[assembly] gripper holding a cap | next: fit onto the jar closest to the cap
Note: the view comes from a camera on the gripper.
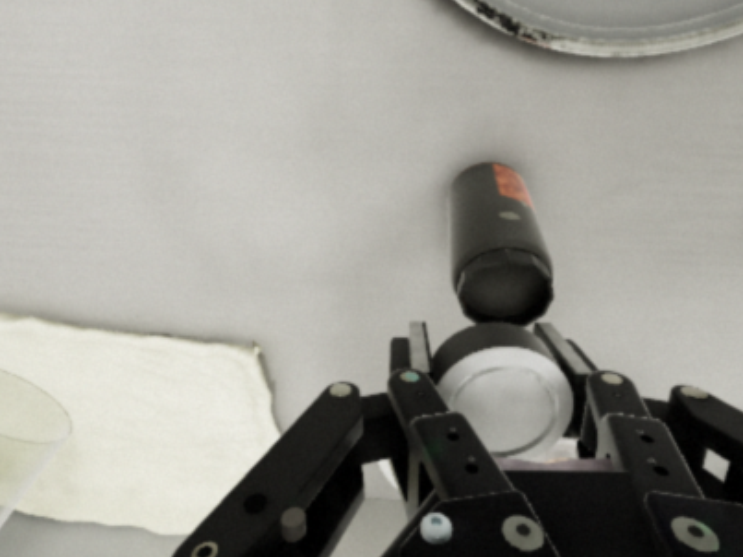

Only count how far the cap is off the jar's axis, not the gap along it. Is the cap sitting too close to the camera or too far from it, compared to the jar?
Too far
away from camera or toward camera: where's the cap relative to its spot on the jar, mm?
away from camera, 2.9 mm
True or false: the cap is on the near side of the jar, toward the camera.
False
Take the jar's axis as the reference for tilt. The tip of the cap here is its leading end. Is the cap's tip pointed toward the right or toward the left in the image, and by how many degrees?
Toward the left, 8.7°
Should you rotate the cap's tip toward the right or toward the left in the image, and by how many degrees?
Toward the right, 8.7°
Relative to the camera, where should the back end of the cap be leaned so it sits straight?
Away from the camera
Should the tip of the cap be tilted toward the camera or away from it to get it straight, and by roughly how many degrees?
Toward the camera, 15.4°
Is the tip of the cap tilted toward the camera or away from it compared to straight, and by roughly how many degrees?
Away from the camera, 15.4°
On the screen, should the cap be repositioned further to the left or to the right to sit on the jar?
It should be repositioned further to the right.
